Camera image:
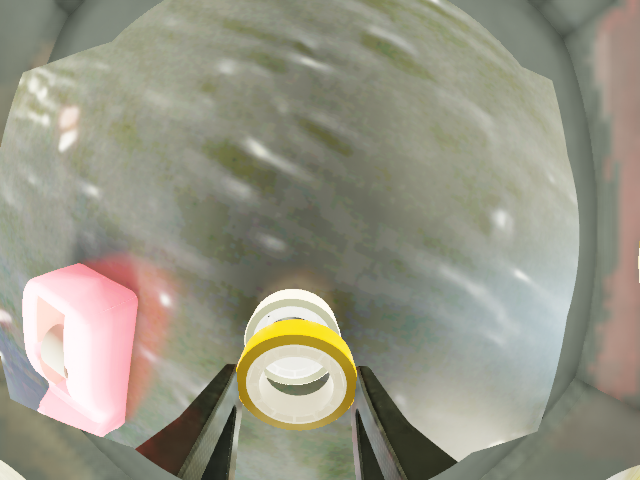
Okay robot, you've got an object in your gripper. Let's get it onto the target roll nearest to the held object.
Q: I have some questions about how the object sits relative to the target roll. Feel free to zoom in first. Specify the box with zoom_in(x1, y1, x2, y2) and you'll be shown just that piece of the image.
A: zoom_in(200, 230, 420, 450)
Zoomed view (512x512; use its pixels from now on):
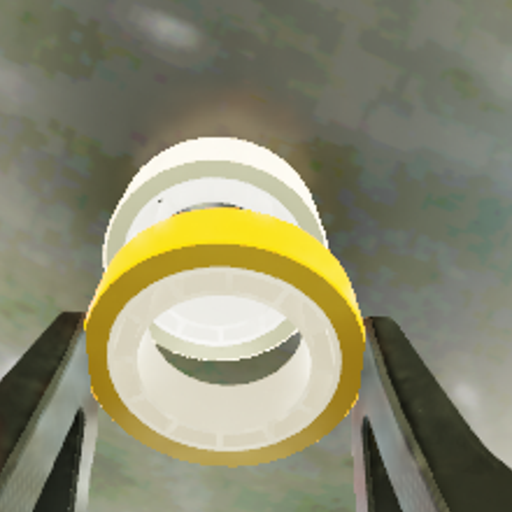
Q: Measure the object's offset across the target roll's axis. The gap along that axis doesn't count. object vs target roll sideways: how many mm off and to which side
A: 2.3 mm, right
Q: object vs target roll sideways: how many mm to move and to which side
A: 2.3 mm, left
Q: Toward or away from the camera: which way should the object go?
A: Toward the camera
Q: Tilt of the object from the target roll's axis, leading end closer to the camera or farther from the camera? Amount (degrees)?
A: 4° closer
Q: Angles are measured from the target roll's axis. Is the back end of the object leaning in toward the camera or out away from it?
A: away
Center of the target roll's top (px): (215, 266)
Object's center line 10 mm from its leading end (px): (224, 359)
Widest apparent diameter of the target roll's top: 227 px
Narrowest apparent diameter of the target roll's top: 203 px
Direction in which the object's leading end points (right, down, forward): [-0.04, -0.11, 0.99]
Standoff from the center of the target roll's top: 17.1 mm
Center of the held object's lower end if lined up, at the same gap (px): (212, 307)
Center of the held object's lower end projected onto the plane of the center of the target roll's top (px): (227, 282)
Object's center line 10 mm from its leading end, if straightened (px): (225, 356)
